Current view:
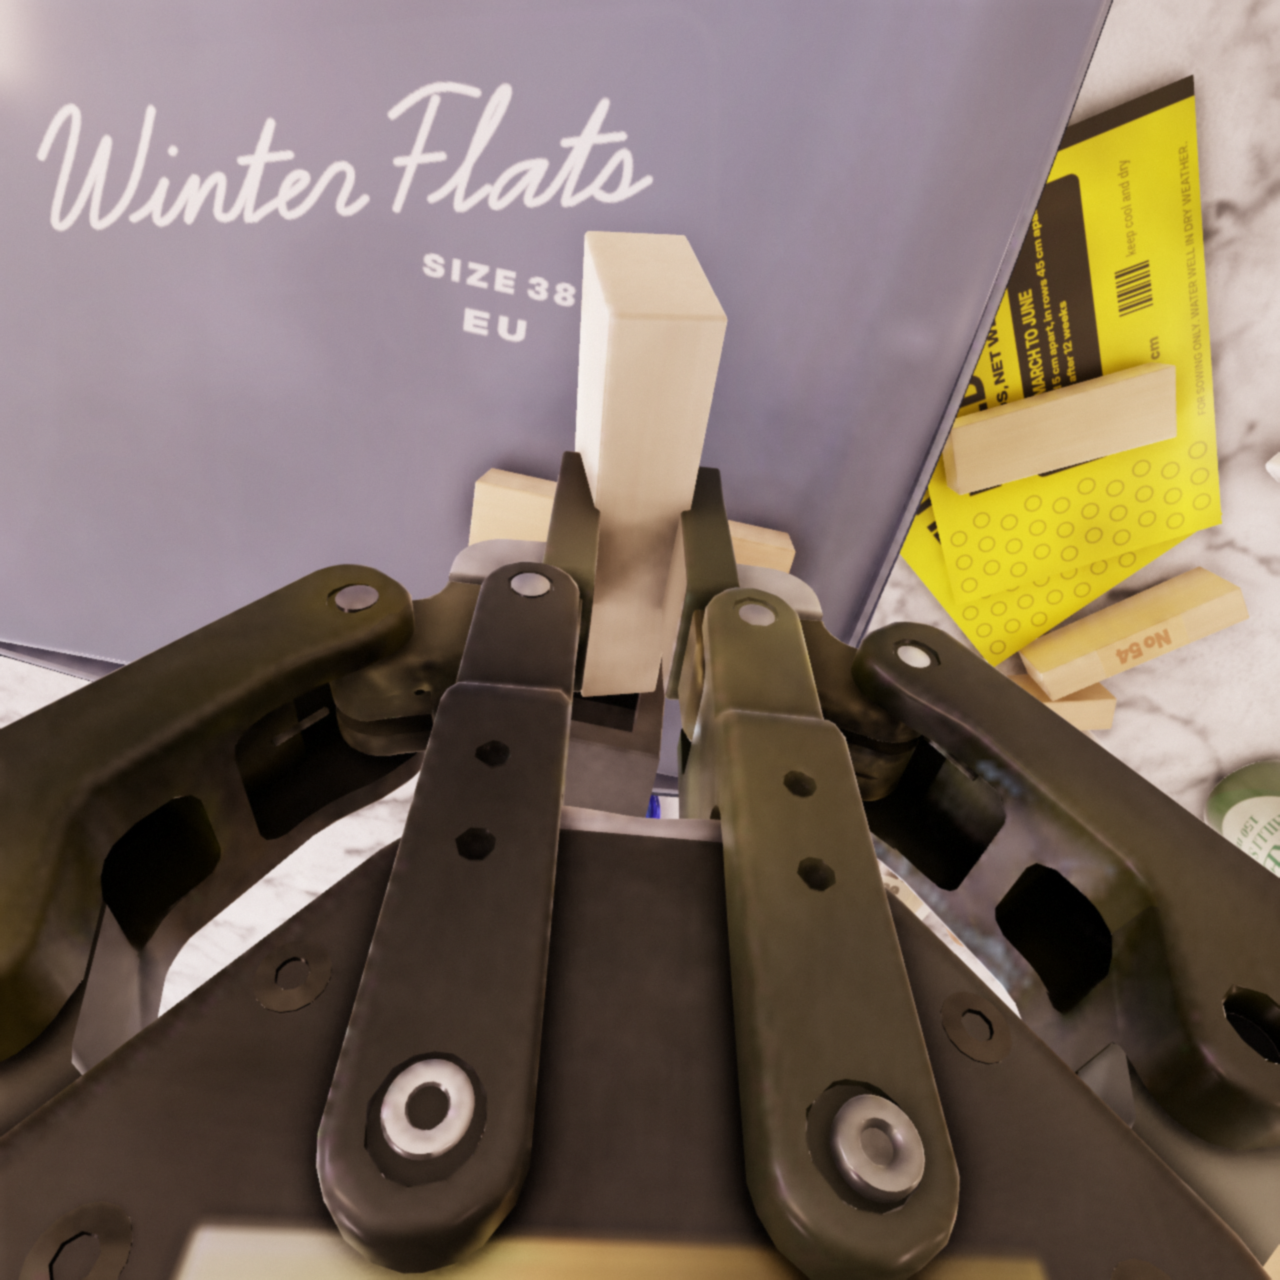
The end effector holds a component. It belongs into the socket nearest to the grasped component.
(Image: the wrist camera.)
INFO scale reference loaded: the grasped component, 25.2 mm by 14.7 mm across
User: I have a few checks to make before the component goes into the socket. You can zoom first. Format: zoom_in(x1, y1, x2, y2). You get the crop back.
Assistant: zoom_in(310, 240, 970, 900)
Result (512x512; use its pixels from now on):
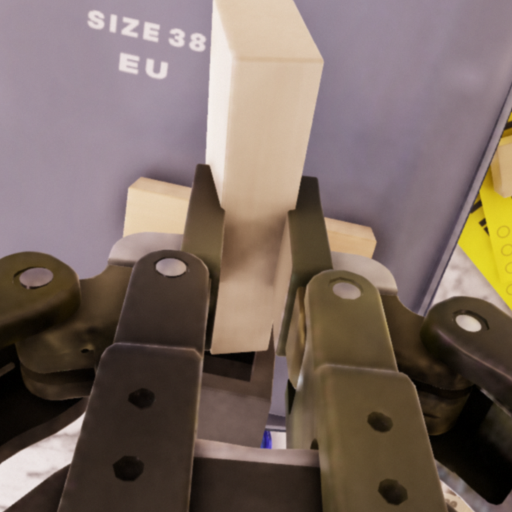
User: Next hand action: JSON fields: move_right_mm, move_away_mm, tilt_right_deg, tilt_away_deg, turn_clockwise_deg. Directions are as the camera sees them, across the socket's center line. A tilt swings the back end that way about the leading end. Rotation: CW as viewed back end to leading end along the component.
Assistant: {"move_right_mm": 0.4, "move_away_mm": -6.2, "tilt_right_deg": 3, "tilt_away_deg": 23, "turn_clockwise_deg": 17}
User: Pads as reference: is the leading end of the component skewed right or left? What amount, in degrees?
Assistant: right, 1 degree
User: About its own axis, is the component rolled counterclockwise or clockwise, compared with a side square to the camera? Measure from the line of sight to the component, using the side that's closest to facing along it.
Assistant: counterclockwise
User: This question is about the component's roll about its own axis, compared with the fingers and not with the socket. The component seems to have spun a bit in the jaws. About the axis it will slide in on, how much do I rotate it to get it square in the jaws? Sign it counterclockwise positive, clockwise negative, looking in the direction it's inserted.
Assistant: -11°
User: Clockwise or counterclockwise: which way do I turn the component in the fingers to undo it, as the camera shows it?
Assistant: clockwise
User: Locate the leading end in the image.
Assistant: [232, 315]
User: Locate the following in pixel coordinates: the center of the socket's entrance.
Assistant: [227, 350]
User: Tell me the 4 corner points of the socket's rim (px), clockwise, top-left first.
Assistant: [205, 322], [259, 333], [252, 382], [189, 369]
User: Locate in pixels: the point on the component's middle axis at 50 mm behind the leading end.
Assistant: [250, 153]
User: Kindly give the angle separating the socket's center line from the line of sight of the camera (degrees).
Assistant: 61 degrees
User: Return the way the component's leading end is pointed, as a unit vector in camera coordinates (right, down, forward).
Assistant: [-0.10, 0.66, 0.75]
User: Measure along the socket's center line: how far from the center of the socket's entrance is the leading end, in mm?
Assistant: 7 mm
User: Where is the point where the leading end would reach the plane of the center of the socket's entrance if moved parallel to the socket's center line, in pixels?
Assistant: [227, 338]
